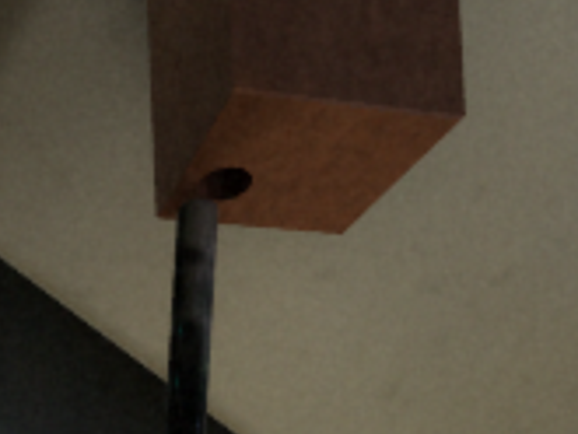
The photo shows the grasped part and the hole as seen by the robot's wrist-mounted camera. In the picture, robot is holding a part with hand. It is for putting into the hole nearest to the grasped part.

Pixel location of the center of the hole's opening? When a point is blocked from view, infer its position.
[224, 184]
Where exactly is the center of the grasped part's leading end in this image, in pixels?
[198, 205]
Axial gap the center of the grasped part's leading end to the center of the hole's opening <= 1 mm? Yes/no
no
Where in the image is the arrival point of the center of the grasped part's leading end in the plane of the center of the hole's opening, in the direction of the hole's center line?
[197, 188]
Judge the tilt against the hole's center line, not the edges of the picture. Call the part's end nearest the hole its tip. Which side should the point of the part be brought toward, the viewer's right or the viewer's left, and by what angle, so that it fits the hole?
The viewer's left, 6°
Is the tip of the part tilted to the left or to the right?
The tip is tilted to the right.
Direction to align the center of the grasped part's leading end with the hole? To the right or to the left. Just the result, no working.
right
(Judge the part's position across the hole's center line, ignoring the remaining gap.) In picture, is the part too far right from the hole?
No
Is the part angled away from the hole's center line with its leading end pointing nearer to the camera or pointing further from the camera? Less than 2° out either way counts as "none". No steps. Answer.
nearer
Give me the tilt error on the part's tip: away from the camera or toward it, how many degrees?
Toward the camera, 3°
